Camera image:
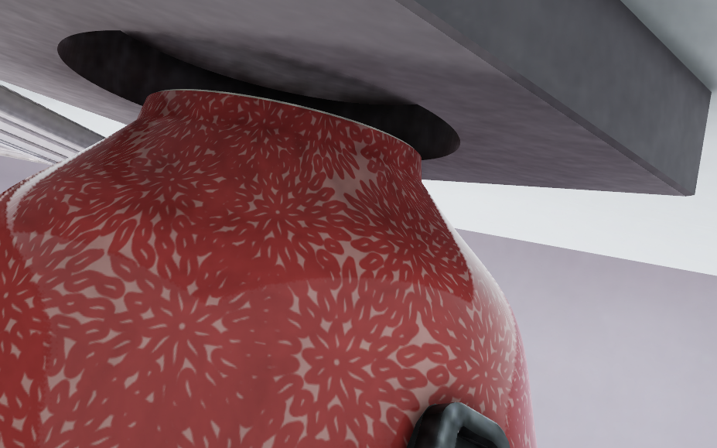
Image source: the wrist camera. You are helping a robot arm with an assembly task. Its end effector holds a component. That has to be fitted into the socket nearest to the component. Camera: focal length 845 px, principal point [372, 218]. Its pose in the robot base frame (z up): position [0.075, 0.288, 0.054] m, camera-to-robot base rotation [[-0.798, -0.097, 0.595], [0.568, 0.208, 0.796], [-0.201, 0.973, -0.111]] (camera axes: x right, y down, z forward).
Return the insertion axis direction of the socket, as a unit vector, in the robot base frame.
[0.00, 0.00, -1.00]

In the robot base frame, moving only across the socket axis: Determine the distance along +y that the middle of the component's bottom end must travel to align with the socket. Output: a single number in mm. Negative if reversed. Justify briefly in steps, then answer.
Move right ≈ -5.0 mm, along [-0.71, 0.70, 0.00]
Move to the far side ≈ -4.7 mm, along [0.70, 0.71, 0.00]
y: -5.0 × 0.7 + -4.7 × 0.71 = -6.8 mm
Answer: -6.8

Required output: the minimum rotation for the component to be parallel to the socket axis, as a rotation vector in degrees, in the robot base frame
[1, 0, 0]

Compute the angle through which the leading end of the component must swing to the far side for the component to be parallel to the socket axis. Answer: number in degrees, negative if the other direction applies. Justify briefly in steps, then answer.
Leading end at [286, 131]
50 mm back along its center line: [231, 392]
If it were straight, that would be at [228, 392]
The difference has a component of 0.4 px to the far side
At about 0.67 px/mm, that's 0.4 / 0.67 = 0.6 mm
Its tail end leans asin(0.6 / 50) = 1° that way, so its leading end points to the near side
Answer: 1

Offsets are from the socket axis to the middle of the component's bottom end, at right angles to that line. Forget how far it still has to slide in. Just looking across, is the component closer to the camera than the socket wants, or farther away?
farther away

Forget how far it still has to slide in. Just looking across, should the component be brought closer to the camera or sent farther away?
closer

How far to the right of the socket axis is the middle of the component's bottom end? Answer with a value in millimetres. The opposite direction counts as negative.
5.0

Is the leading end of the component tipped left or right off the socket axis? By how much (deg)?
1° left

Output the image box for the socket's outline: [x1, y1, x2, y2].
[57, 30, 459, 160]

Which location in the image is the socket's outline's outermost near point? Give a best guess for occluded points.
[271, 53]

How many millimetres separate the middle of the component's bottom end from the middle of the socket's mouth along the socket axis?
2.5 mm

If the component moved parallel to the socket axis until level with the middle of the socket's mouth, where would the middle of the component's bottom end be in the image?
[288, 118]
